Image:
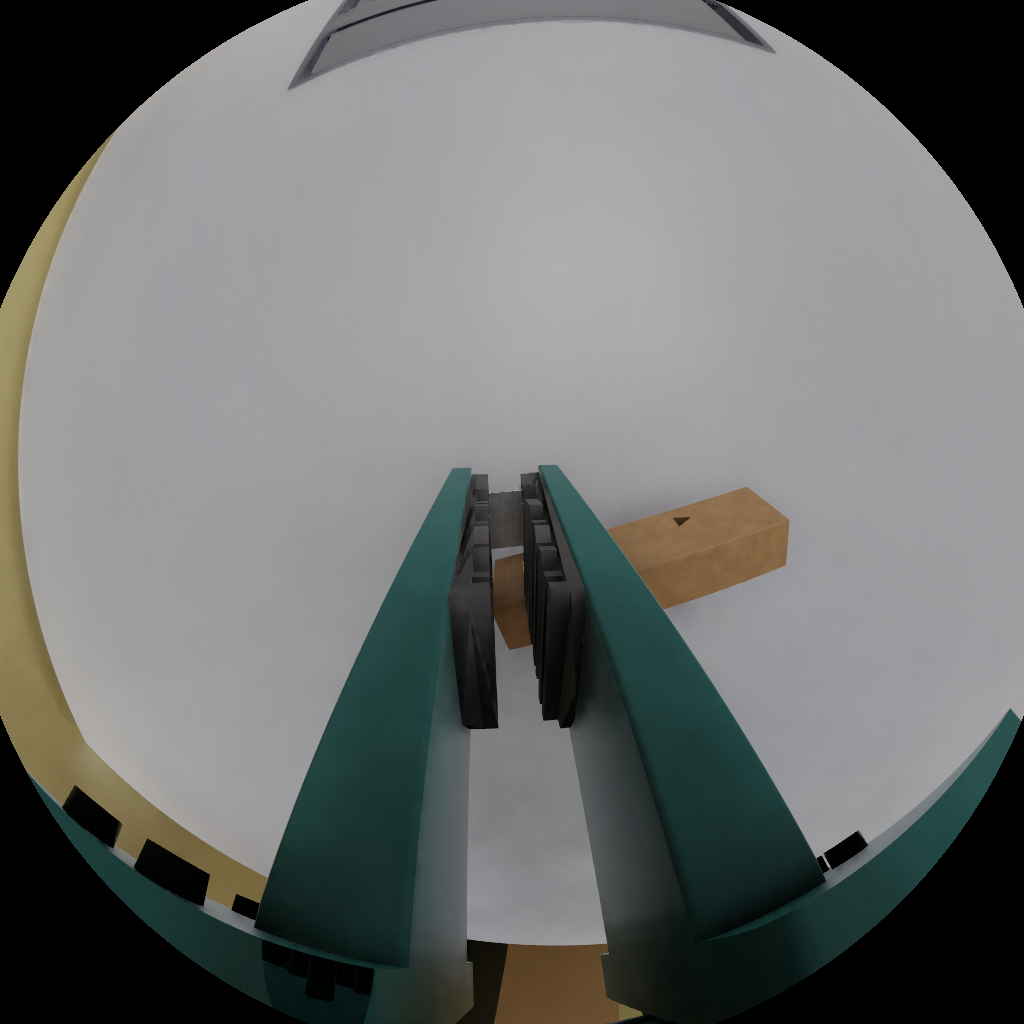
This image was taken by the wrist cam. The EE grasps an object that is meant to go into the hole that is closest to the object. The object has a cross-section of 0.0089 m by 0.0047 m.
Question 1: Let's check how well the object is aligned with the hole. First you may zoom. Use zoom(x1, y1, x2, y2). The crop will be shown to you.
zoom(430, 470, 610, 650)
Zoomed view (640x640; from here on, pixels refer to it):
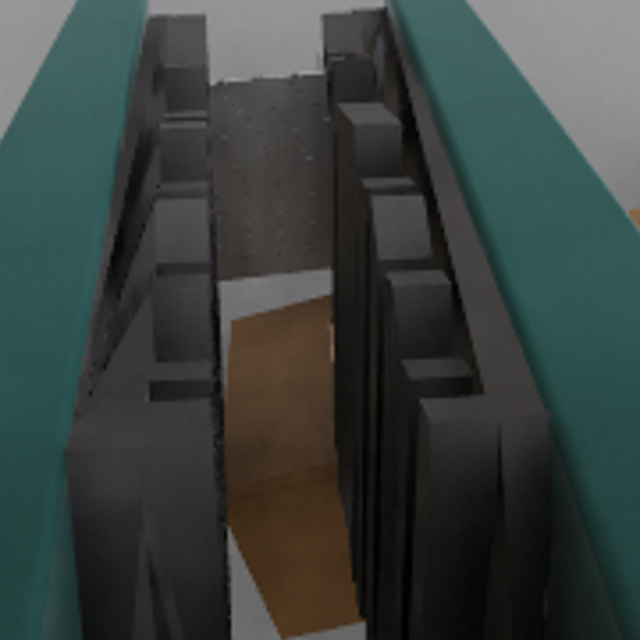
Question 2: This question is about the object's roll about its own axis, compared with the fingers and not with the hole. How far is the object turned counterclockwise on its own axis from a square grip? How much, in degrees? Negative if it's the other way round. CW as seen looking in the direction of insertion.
9
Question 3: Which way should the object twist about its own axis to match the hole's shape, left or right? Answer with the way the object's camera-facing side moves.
Left
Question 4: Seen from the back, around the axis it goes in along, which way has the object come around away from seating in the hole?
Counterclockwise
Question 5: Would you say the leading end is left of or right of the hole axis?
Left
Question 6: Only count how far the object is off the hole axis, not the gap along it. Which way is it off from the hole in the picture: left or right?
Left
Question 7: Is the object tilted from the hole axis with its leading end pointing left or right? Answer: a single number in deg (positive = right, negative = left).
-17
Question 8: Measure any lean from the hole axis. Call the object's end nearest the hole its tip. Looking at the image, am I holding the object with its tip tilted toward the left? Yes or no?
Yes
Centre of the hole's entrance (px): [399, 321]
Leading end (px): [263, 258]
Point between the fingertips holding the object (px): [272, 185]
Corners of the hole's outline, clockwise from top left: [329, 318], [465, 281], [474, 325], [331, 363]
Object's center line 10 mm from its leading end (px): [259, 117]
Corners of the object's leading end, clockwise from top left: [191, 248], [322, 233], [338, 267], [201, 283]
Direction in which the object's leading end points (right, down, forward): [0.02, 0.91, 0.42]
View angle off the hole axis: 58 deg
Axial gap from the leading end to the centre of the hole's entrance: 0.0079 m
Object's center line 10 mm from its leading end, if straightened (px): [213, 124]
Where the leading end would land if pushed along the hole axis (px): [300, 354]
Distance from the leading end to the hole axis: 0.0071 m
